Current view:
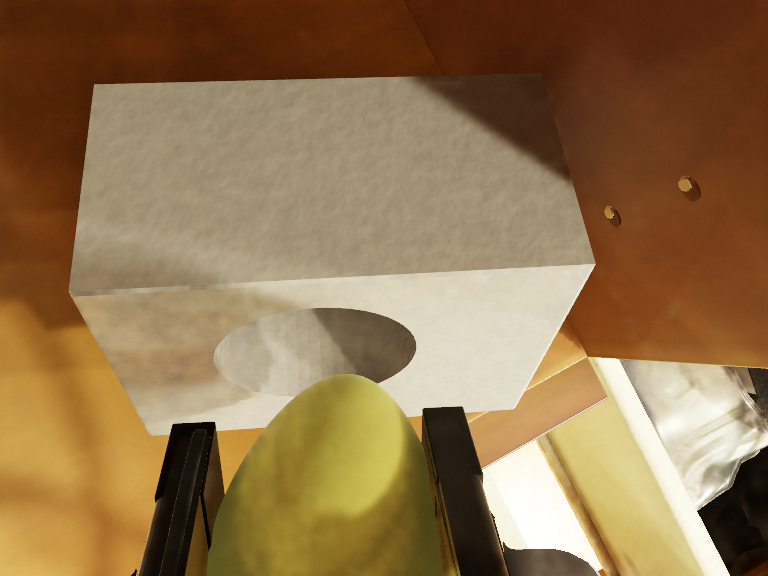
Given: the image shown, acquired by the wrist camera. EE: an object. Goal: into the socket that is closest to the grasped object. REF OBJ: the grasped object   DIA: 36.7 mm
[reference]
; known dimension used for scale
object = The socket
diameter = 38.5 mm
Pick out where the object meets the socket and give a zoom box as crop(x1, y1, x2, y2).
crop(90, 106, 560, 576)
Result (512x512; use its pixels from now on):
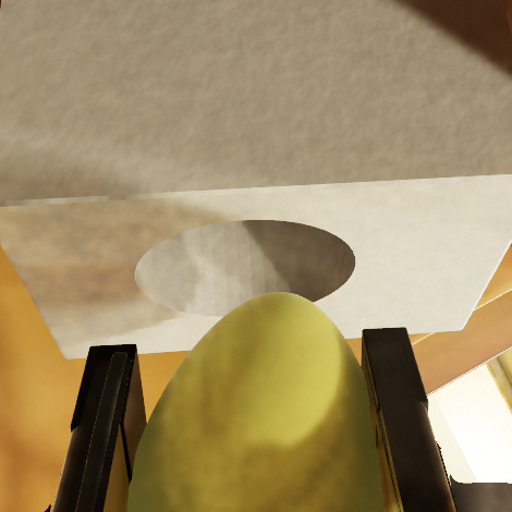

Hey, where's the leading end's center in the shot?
(285,297)

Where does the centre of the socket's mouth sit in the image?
(246,273)

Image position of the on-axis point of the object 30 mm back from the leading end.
(261,485)

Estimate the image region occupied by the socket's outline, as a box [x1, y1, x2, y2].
[135, 219, 355, 316]

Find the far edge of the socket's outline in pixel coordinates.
(251,316)

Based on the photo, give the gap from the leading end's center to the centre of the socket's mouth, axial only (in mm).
9 mm

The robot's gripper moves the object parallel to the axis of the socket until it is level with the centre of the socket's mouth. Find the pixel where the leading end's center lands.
(281,249)

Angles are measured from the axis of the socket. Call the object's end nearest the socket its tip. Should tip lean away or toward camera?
toward

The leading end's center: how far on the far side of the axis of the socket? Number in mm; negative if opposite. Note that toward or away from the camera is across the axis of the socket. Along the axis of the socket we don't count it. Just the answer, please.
-8

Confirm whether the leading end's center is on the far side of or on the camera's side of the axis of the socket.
Camera's side

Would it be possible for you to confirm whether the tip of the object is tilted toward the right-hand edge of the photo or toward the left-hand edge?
It is tilted toward the right-hand edge.

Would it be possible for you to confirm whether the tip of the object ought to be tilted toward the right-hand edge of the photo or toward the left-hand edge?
It ought to be tilted toward the left-hand edge.

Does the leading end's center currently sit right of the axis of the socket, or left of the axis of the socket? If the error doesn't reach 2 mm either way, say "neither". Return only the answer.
Right
